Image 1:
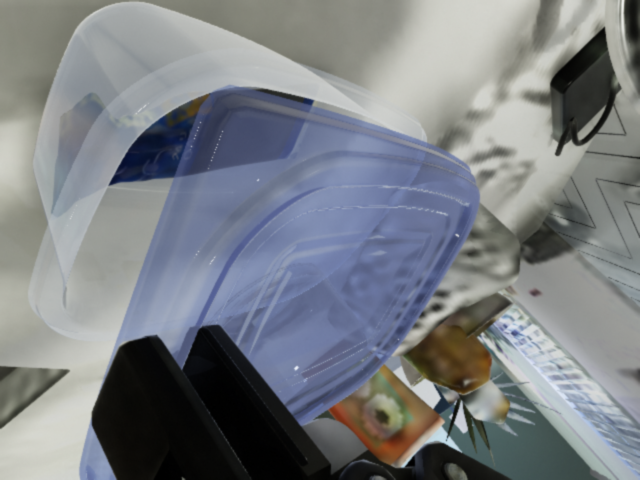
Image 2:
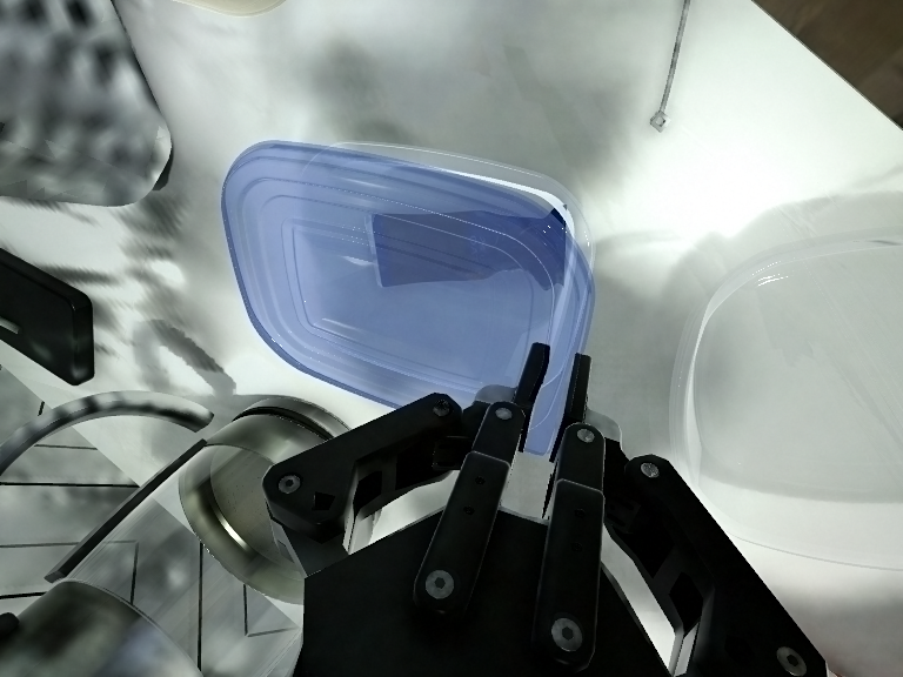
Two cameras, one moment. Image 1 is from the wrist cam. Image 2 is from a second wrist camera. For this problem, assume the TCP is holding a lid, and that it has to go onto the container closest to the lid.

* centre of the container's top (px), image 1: (278, 228)
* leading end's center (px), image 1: (336, 305)
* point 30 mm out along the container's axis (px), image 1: (323, 287)
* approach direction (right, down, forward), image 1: [-0.58, -0.71, 0.40]
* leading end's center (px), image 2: (390, 302)
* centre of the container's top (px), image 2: (423, 277)
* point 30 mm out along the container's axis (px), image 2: (396, 295)
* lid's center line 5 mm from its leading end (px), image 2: (384, 308)
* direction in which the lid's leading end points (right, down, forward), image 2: [0.38, -0.57, 0.73]
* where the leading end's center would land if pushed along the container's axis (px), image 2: (425, 278)
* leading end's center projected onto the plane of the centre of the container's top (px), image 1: (276, 228)
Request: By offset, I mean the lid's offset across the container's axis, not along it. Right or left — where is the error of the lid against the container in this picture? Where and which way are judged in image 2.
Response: Right
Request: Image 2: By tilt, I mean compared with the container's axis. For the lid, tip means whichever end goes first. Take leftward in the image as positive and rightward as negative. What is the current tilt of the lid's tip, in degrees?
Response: -2.9°
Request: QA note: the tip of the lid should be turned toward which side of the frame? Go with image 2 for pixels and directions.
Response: Left
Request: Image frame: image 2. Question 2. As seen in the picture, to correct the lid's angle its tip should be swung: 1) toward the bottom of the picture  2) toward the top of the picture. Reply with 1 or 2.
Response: 1
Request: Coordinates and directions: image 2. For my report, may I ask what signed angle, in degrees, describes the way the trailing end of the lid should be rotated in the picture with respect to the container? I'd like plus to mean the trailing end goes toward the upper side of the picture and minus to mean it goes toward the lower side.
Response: +12.8°
